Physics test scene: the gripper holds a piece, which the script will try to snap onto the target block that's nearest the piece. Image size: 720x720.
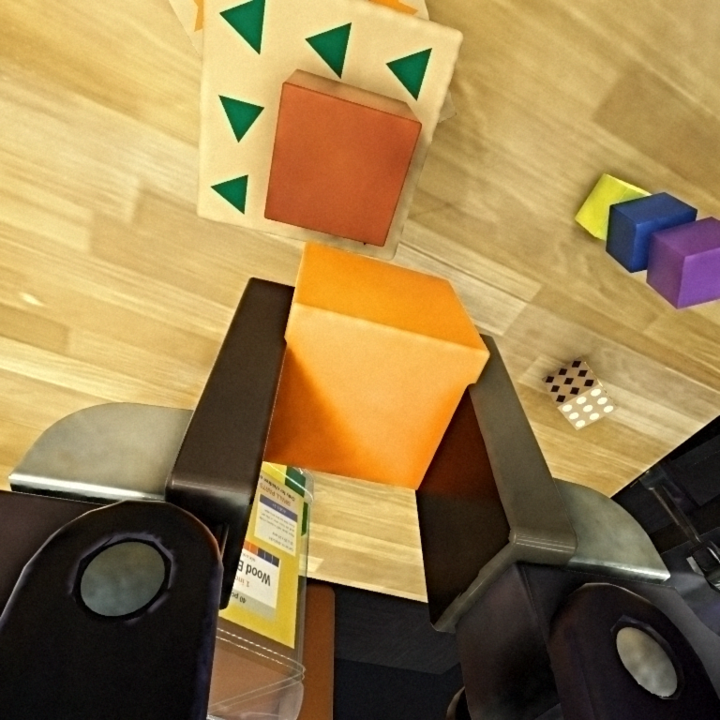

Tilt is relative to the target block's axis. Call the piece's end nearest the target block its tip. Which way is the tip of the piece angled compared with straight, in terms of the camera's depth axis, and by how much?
Away from the camera, 6°

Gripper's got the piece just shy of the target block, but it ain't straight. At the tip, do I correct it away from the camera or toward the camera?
Toward

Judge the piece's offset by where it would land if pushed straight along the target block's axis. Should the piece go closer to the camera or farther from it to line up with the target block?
Closer

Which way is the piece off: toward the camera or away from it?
Away from the camera, 21 mm.

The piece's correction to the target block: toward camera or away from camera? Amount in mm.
Toward camera, 21 mm.

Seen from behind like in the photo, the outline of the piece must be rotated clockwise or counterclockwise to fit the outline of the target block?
counterclockwise

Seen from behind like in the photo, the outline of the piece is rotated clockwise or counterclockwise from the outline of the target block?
clockwise

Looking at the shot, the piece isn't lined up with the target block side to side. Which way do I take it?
Left
